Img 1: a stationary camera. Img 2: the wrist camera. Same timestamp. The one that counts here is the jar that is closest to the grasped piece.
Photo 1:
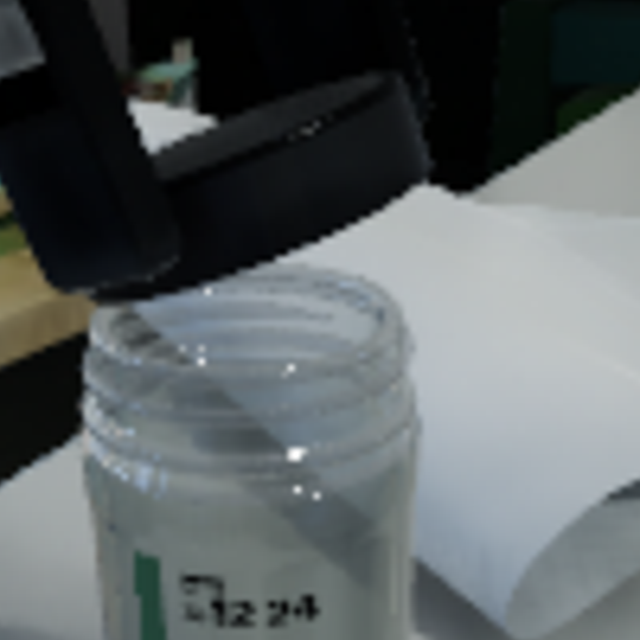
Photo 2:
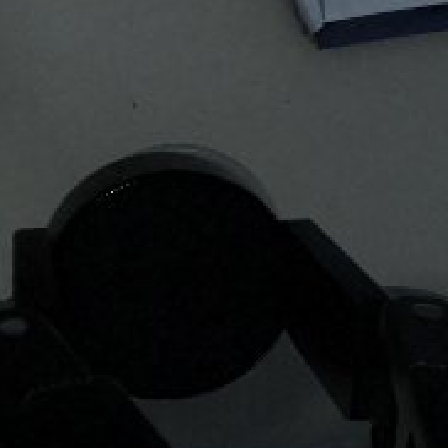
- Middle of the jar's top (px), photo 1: (245, 311)
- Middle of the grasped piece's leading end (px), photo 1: (257, 231)
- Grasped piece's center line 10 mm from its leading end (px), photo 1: (231, 160)
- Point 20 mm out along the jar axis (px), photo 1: (240, 163)
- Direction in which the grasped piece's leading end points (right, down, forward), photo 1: [0.35, 0.85, 0.39]
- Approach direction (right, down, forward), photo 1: [0.02, 0.85, 0.53]
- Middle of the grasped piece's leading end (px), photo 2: (157, 263)
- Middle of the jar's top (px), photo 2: (183, 245)
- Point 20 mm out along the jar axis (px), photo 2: (194, 253)
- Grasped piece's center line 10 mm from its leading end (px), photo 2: (167, 285)
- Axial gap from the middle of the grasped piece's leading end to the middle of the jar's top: 9 mm
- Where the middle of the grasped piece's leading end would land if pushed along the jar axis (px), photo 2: (154, 259)
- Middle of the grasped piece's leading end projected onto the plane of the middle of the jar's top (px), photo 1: (259, 293)

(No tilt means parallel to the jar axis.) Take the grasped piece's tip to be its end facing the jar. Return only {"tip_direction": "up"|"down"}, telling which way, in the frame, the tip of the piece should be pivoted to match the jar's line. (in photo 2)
{"tip_direction": "down"}

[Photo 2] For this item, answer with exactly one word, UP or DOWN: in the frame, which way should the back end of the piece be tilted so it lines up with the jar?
UP

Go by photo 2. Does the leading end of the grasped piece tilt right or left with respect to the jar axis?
Left

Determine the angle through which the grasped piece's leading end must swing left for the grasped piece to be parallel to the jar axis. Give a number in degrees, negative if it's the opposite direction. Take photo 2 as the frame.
-7

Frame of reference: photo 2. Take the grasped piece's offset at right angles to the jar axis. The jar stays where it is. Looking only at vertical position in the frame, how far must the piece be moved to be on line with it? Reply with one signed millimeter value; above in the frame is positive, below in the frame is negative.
+3 mm

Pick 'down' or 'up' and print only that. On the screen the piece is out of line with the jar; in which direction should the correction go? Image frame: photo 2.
up
